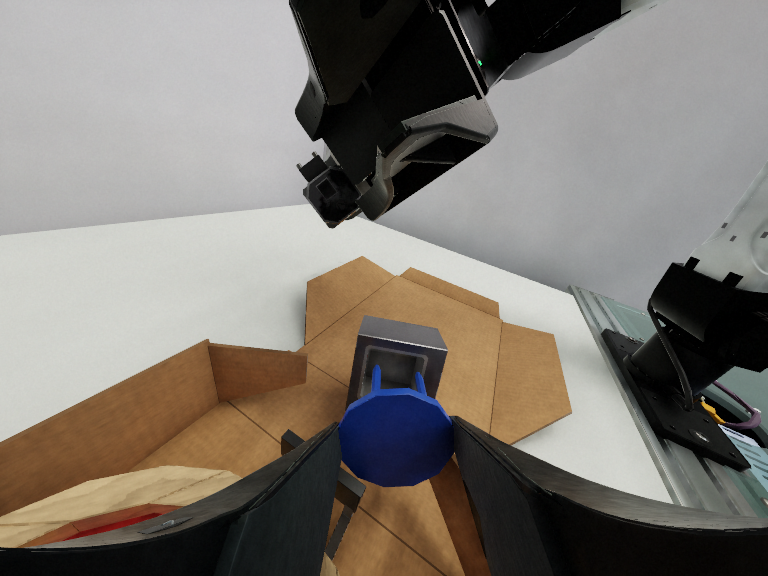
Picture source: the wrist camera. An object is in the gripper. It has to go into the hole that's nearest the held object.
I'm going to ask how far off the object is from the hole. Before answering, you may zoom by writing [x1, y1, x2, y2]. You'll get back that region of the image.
[300, 310, 460, 470]
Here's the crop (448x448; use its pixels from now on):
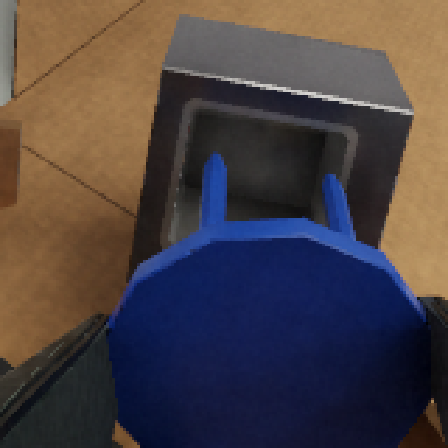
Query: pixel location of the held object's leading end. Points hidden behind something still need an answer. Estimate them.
(260,215)
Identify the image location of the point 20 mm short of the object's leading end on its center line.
(264,287)
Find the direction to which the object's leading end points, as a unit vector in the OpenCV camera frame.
[0.01, -0.27, 0.96]
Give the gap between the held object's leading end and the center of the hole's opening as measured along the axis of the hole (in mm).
1.5
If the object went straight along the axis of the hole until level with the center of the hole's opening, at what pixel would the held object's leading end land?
(260,210)
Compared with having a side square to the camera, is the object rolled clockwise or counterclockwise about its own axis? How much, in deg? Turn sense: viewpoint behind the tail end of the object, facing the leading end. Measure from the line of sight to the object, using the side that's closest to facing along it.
13.9 degrees clockwise
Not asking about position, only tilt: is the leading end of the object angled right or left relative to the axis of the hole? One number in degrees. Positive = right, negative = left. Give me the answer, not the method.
-1.4
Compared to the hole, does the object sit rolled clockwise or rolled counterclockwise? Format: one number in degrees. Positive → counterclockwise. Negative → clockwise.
-0.9
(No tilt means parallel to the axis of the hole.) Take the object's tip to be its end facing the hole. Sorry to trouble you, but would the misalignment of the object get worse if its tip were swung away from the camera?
No
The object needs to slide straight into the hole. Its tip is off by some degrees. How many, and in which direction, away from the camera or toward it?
3.7 degrees, toward the camera.
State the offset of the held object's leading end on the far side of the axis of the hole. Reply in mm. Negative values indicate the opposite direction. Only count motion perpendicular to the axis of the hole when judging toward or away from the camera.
4.8
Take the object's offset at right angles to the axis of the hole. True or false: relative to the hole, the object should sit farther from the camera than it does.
False
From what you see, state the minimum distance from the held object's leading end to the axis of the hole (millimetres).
4.8
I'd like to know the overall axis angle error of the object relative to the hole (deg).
3.9
